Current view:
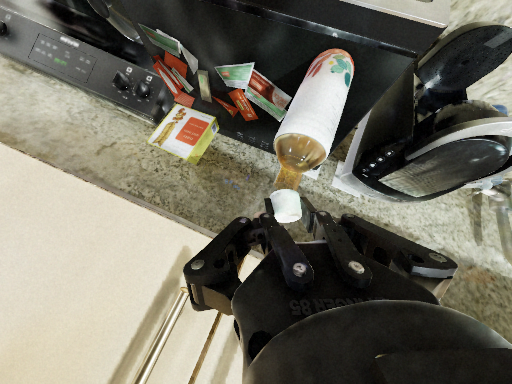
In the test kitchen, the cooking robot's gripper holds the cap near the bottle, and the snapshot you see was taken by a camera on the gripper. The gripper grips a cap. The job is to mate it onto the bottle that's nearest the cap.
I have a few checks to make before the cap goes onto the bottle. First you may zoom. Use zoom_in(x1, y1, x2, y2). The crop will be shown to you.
zoom_in(210, 130, 310, 230)
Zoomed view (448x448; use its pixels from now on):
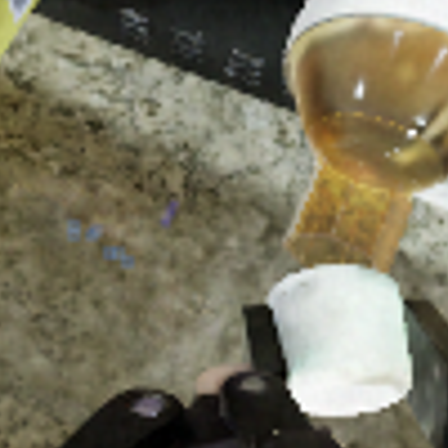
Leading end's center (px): (331, 298)
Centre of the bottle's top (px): (332, 260)
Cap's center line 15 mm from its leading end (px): (336, 354)
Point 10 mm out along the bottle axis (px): (318, 296)
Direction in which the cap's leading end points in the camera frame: [0.02, -0.85, 0.52]
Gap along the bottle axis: 9 mm
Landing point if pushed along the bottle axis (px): (343, 267)
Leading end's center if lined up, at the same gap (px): (320, 291)

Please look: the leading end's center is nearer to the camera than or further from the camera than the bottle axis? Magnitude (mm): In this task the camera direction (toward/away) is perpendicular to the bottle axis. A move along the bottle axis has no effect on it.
Unclear from this view: probably between 3 mm nearer and 9 mm further. I'd look again from closer, or from another side.

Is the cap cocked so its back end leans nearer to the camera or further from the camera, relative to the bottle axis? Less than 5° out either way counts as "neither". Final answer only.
Nearer

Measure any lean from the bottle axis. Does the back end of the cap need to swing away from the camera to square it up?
Yes

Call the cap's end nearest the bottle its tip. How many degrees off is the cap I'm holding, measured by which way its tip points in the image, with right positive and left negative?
-22°

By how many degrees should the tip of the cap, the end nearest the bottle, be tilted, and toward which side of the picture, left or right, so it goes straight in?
22° to the right
